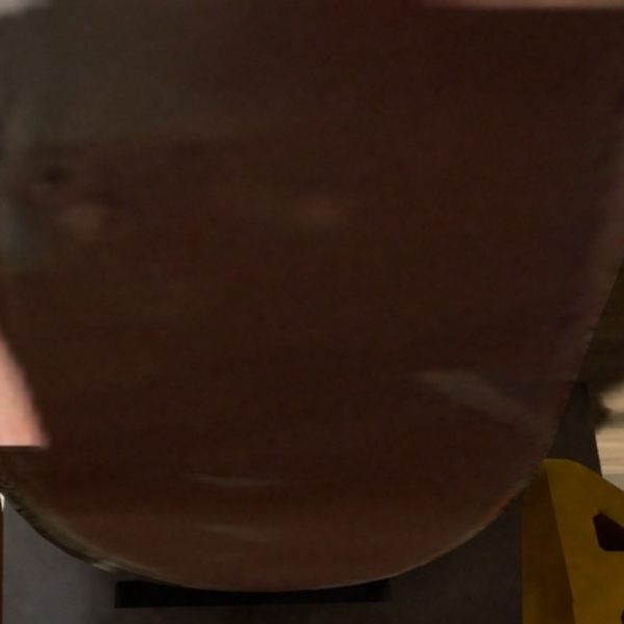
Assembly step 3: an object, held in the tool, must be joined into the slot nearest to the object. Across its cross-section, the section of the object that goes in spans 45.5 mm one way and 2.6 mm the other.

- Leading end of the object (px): (250, 583)
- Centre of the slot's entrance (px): (252, 591)
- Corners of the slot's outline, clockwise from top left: (114, 581), (389, 574), (391, 601), (114, 608)
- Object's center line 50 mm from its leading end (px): (256, 528)
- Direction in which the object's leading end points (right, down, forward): [0.02, 0.29, 0.96]
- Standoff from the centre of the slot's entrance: 2 mm
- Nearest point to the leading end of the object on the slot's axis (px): (253, 587)
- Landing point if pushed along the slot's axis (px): (250, 587)
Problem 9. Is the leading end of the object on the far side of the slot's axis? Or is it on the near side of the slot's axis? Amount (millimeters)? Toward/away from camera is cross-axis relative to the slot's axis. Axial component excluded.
Far side, 1 mm
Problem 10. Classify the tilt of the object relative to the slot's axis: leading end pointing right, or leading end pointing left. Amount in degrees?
0.0 degrees
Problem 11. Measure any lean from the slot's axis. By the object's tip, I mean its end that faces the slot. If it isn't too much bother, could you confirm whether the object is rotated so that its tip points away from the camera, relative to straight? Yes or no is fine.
Yes
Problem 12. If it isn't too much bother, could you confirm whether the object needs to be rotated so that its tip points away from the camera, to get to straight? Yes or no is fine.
No
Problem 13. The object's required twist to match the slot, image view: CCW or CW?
CCW
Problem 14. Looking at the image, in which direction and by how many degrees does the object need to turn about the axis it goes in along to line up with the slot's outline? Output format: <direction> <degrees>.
counterclockwise 2.3
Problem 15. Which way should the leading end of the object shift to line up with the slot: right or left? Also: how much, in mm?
Right, 1 mm
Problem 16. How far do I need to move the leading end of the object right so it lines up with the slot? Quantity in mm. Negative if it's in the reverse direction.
1
